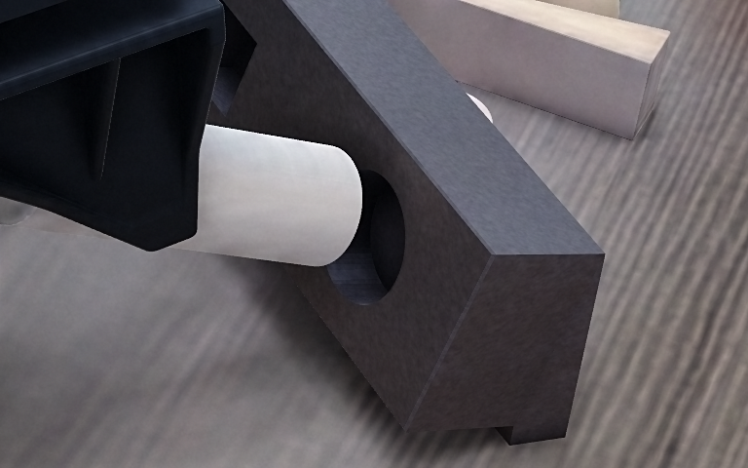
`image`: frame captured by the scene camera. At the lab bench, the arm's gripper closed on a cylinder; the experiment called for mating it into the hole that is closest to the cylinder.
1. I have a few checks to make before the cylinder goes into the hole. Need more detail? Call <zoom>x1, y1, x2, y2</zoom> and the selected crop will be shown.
<zoom>170, 30, 480, 340</zoom>
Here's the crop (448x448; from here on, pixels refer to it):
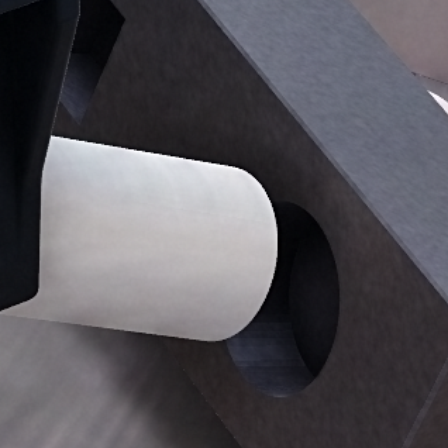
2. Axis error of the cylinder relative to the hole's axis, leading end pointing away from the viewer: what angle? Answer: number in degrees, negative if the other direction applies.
4
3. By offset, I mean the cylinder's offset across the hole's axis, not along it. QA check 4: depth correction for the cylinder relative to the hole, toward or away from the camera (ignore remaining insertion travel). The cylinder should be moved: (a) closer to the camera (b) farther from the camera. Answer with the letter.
a
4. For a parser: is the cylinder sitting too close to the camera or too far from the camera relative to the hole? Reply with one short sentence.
It is too far from the camera.
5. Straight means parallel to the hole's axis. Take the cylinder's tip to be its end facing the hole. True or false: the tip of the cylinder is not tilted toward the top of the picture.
True
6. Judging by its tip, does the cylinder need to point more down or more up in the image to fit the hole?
up
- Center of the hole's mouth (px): (278, 298)
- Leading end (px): (219, 254)
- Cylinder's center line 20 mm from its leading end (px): (126, 239)
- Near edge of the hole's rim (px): (339, 299)
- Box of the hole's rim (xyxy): [219, 200, 339, 396]
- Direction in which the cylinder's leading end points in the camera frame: [0.74, 0.11, 0.66]
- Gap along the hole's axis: 12 mm
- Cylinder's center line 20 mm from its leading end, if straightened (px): (120, 253)
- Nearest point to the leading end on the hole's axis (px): (222, 299)
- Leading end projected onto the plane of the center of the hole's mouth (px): (275, 254)
